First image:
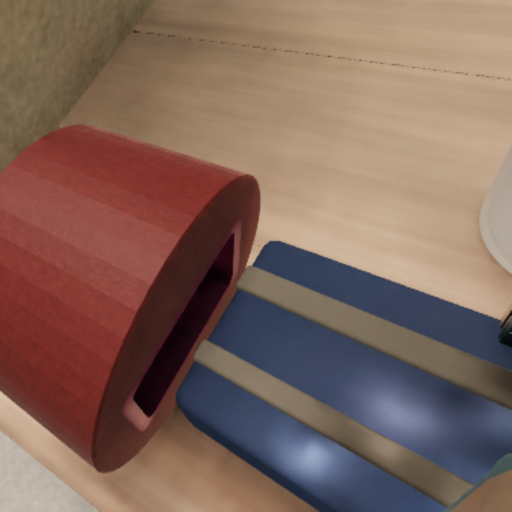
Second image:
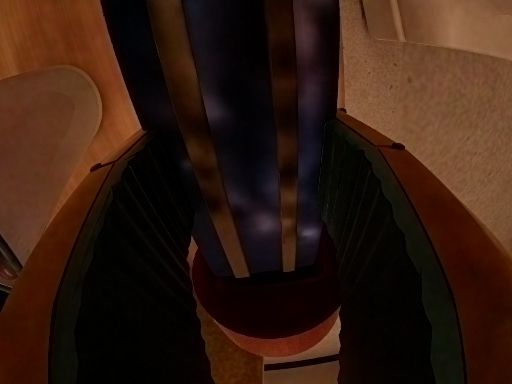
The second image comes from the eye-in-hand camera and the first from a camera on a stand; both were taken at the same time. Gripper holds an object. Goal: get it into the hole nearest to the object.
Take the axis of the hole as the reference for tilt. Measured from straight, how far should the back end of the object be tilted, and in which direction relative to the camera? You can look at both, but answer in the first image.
4.2°, away from the camera
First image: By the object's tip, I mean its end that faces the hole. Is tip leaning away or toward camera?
away
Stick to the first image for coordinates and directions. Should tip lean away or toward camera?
toward
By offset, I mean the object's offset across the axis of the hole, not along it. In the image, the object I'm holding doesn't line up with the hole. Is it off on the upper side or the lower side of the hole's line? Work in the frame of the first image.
upper
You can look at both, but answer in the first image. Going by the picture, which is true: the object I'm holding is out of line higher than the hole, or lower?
higher
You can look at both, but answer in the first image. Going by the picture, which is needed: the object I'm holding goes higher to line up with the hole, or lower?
lower
